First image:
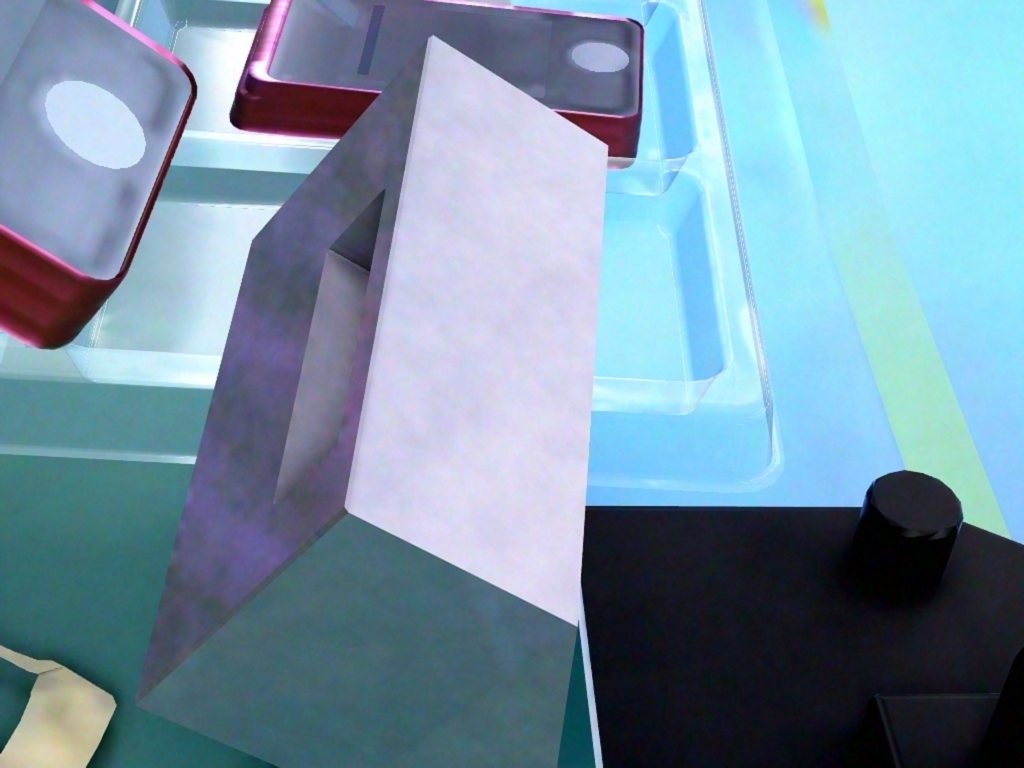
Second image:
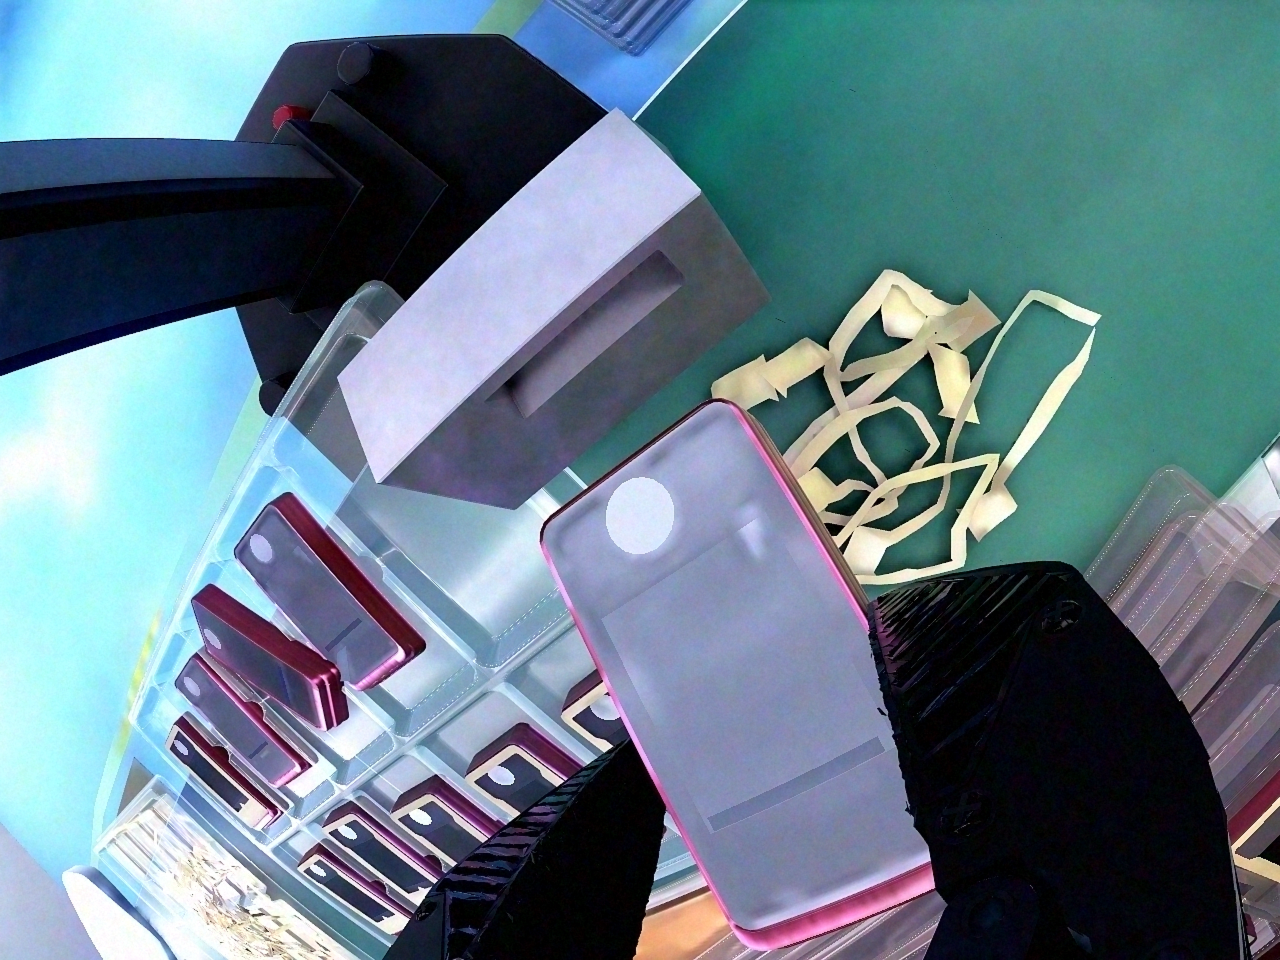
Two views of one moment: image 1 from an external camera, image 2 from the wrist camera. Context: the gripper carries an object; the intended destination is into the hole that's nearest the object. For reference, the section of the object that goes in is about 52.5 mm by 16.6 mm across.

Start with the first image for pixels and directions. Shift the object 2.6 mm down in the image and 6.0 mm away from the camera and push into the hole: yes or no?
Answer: No. That move goes the wrong way. Tilt the object's tail end 3° down in the image, pivoting on its leading end. Turn it 2° clockwise, as seen from its tail end. Move the object 2.6 mm down in the image and 6.0 mm toward the camera. Then push it straight in.
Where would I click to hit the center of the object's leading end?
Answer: [138, 214]
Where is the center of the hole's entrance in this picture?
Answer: [331, 339]
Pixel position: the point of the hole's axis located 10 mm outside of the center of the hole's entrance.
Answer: [273, 307]
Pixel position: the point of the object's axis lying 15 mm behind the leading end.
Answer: [46, 157]
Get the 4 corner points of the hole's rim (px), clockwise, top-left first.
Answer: [386, 185], [337, 445], [271, 508], [327, 249]
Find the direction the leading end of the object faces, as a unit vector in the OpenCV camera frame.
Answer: [0.79, 0.50, 0.36]
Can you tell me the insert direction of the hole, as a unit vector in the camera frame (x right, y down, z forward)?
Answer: [0.81, 0.45, 0.39]
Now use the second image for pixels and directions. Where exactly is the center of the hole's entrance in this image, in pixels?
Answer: [585, 339]
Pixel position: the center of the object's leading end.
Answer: [639, 466]
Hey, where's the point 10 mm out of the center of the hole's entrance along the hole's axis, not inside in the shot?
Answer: [606, 370]
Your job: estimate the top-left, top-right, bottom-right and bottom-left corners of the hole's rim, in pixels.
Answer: [482, 403], [659, 247], [688, 280], [524, 420]
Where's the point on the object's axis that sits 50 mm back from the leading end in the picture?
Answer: [752, 675]
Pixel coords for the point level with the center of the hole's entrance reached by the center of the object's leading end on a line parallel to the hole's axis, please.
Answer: [571, 359]
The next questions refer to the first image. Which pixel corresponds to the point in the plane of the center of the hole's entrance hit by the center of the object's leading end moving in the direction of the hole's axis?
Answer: [329, 318]
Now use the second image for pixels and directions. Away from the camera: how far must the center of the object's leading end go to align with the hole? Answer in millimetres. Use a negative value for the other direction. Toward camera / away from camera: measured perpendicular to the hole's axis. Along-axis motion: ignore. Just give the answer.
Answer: -3.7
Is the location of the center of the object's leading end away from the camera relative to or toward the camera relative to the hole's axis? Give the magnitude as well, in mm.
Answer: away, 3.7 mm
